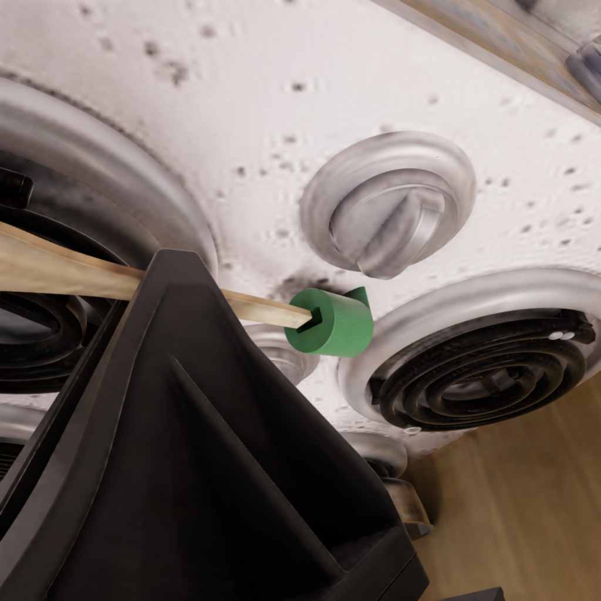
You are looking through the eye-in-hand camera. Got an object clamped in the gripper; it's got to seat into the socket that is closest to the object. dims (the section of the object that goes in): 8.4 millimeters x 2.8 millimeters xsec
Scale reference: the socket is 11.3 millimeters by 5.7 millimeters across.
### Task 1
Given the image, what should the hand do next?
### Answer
Roll the object 7.7° clockwise, as seen from its tail end. Then guide it straight in.

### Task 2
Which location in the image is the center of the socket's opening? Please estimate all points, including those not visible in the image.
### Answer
(308, 320)

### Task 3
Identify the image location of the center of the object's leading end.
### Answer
(302, 319)

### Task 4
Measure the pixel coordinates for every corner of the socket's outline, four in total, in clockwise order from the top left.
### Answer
(293, 318), (319, 305), (323, 322), (297, 334)

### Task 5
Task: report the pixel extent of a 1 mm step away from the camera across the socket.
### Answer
2.4

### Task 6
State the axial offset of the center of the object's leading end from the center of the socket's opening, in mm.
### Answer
2.9

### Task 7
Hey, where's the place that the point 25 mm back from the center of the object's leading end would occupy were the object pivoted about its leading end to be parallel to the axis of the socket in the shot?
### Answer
(248, 309)

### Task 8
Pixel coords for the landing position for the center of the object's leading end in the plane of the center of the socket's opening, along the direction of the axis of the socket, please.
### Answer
(308, 320)

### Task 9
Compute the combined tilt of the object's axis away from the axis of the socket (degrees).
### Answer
0.4
